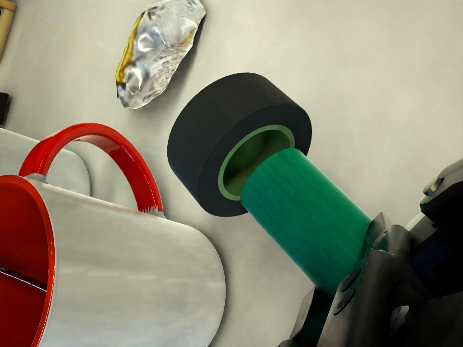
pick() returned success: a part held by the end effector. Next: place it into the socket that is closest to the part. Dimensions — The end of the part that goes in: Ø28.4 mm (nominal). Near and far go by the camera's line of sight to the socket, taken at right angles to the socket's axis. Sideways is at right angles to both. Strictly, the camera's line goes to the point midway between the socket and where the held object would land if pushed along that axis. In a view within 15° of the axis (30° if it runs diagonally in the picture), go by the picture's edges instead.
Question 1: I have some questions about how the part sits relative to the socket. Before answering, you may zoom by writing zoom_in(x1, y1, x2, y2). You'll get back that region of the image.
zoom_in(180, 70, 410, 300)
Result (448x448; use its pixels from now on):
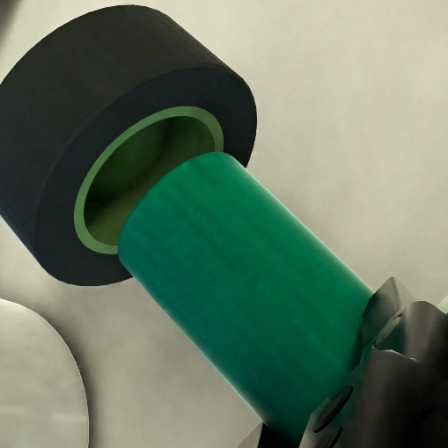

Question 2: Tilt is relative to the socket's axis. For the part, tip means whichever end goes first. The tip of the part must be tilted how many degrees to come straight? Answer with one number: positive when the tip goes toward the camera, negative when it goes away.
-7°

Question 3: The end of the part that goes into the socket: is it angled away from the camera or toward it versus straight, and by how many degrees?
Toward the camera, 7°

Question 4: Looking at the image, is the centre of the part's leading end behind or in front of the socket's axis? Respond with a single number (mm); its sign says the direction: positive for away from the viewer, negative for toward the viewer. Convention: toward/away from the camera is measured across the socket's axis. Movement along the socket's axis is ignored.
+6

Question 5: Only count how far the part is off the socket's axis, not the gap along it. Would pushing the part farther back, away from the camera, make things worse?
Yes
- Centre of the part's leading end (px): (176, 209)
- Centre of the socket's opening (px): (151, 183)
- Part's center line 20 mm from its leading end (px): (247, 283)
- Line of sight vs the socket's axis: 55 degrees
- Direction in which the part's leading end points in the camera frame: [-0.59, -0.65, 0.49]
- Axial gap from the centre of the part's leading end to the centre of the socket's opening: 4 mm
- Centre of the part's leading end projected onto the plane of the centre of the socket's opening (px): (163, 196)
